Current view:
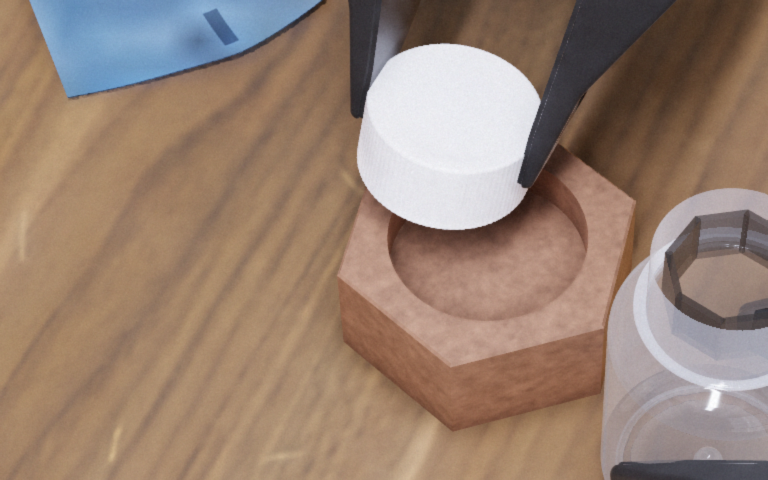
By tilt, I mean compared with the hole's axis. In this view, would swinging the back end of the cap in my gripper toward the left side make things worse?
No
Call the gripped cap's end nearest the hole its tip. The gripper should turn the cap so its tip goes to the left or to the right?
So the tip goes to the right.
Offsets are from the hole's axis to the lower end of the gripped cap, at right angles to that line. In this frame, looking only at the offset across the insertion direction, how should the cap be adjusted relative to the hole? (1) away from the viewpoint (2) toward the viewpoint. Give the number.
2
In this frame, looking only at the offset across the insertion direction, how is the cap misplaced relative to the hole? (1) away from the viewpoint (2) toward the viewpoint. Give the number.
1
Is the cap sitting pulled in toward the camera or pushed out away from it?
Pushed out away from the camera, 10.4 mm.
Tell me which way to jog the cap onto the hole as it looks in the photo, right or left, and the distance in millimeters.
Right, 8.9 millimeters
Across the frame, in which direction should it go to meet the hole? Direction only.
right
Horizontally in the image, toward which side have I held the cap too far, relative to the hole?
The left.
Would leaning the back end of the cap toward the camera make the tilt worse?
No
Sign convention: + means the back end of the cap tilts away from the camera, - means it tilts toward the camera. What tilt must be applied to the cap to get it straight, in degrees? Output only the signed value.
-7
